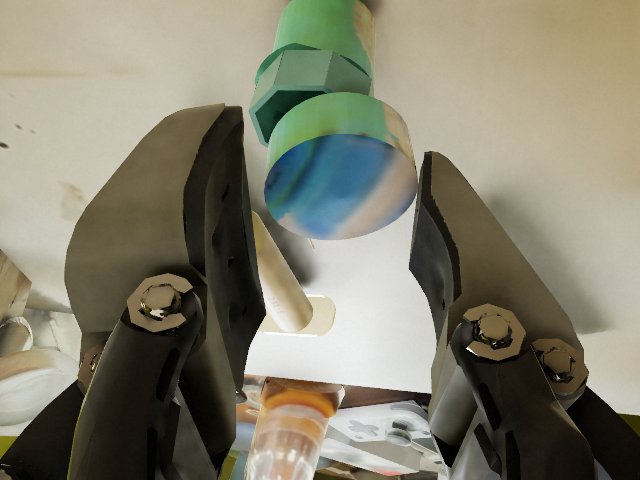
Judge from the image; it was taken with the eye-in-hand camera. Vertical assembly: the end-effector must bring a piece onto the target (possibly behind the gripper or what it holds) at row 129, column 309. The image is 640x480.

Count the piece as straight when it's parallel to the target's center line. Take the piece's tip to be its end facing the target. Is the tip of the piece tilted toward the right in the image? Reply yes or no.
no
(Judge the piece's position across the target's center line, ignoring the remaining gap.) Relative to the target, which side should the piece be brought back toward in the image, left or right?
Left
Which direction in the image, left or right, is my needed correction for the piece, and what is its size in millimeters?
Left, 7.2 mm
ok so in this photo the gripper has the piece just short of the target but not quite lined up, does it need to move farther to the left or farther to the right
farther to the left
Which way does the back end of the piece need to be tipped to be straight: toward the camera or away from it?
The back end needs to be tipped away from the camera.
